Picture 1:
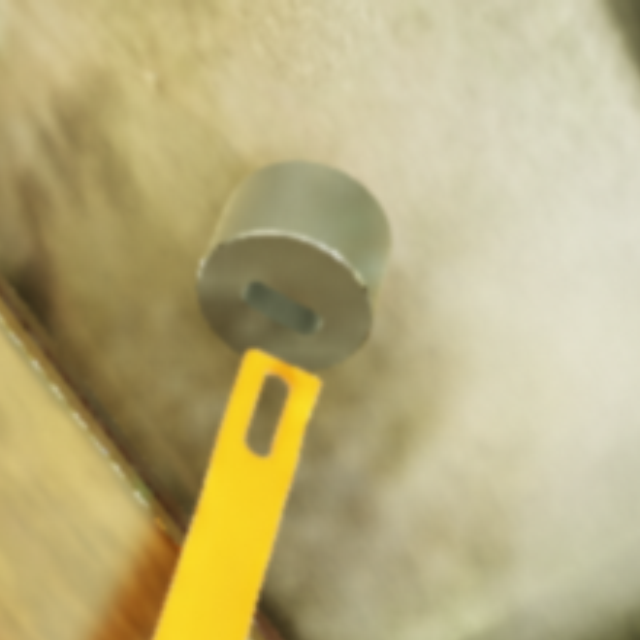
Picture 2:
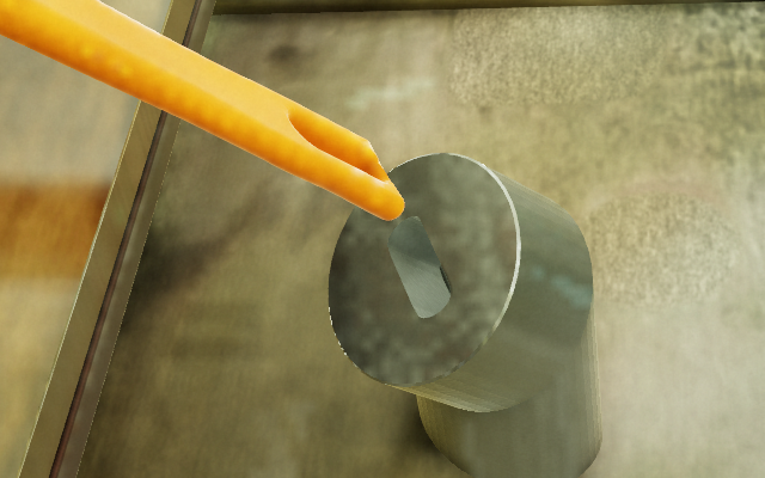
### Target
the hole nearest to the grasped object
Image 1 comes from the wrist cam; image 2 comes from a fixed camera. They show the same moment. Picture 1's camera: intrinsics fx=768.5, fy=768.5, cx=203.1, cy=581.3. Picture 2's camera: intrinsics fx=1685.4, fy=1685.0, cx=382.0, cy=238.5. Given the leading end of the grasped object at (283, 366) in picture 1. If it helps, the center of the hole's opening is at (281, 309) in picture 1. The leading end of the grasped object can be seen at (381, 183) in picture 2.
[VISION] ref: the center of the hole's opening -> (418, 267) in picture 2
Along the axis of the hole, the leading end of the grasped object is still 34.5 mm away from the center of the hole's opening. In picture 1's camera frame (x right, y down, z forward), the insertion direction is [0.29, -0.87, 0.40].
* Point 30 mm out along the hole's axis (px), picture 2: (334, 232)
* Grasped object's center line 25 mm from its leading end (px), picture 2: (304, 146)
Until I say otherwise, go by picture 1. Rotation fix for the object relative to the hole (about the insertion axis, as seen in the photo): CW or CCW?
CW
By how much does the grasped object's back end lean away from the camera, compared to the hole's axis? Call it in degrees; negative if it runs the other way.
-1
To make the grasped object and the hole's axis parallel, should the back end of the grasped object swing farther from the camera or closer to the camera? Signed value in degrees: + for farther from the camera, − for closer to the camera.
1
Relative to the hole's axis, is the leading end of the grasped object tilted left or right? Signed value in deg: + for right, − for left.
-1
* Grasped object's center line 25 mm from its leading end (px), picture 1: (261, 439)
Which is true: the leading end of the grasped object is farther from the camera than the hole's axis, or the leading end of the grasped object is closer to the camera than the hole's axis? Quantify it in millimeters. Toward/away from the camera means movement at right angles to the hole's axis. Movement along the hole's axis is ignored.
17 mm closer
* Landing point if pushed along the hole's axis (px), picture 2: (476, 227)
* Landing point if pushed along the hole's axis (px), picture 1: (313, 275)
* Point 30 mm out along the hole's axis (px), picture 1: (256, 383)
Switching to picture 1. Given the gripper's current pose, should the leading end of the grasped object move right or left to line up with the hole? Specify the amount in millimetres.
6 mm left
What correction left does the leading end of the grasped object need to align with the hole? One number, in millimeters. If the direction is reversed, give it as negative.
6
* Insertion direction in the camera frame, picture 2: [0.62, 0.27, 0.73]
